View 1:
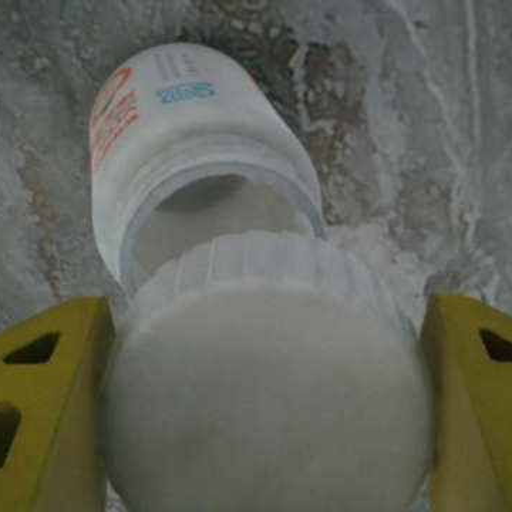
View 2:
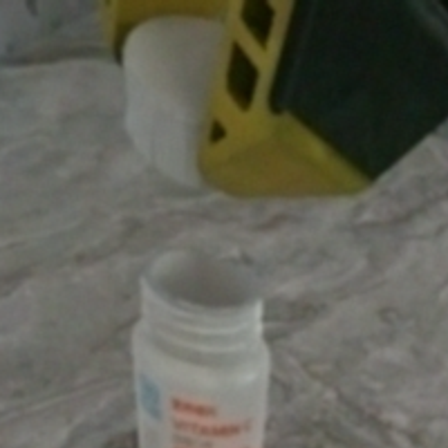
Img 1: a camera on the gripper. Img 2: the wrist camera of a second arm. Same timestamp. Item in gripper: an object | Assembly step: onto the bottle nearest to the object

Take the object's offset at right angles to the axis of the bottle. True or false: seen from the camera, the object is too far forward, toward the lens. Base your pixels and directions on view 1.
False
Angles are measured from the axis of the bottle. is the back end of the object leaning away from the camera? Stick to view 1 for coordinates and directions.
no
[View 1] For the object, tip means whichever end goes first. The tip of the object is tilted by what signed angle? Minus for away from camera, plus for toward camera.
-8°
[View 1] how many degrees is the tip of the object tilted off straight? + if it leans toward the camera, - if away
-8°
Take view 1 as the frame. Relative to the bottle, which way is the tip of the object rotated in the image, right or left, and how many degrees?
Right, 9 degrees
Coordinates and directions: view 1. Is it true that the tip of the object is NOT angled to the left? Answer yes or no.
yes
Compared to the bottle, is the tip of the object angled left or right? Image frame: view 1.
Right.
